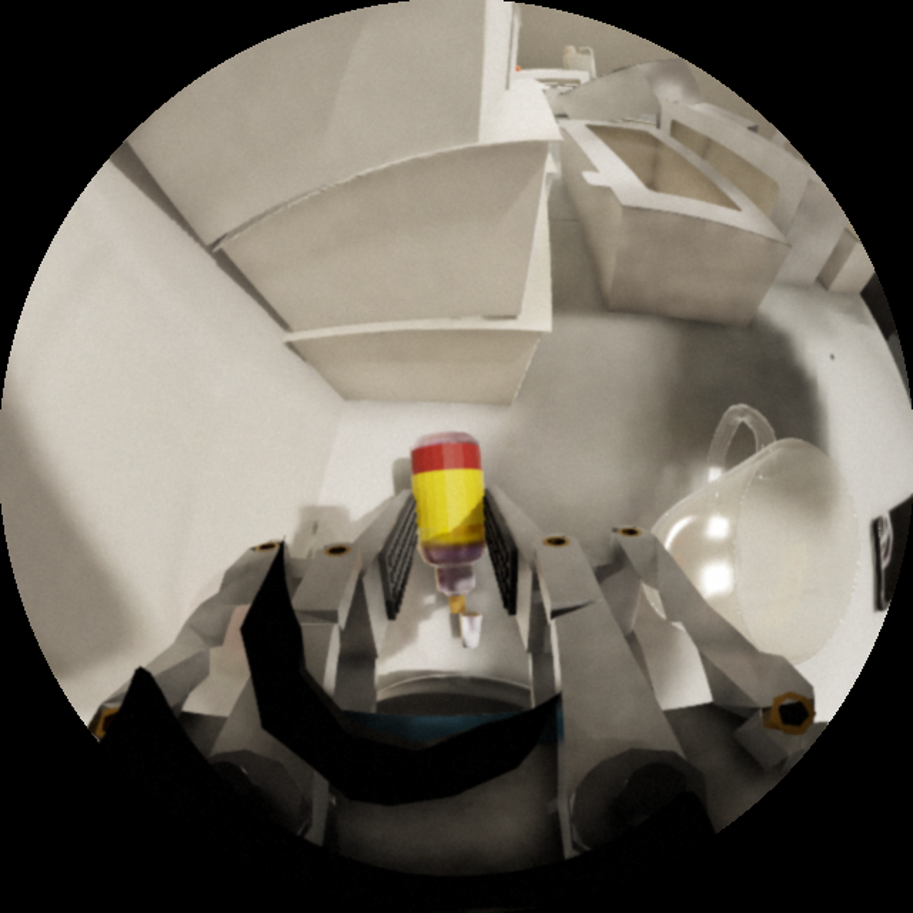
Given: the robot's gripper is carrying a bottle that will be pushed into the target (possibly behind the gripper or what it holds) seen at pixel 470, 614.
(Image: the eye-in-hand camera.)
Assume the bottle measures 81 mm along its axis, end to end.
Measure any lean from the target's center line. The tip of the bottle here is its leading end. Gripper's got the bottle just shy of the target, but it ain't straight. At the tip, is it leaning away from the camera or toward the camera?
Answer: Away

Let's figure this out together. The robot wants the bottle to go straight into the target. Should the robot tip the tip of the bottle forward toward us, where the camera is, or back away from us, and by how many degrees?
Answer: Forward toward us, 5 degrees.

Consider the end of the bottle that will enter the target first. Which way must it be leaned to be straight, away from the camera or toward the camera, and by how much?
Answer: Toward the camera, 5°

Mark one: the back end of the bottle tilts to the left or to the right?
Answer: left

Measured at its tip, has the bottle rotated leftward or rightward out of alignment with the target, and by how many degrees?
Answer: Rightward, 5°

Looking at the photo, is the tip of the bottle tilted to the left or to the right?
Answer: To the right.

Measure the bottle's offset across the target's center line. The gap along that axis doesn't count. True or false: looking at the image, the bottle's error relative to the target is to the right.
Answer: False
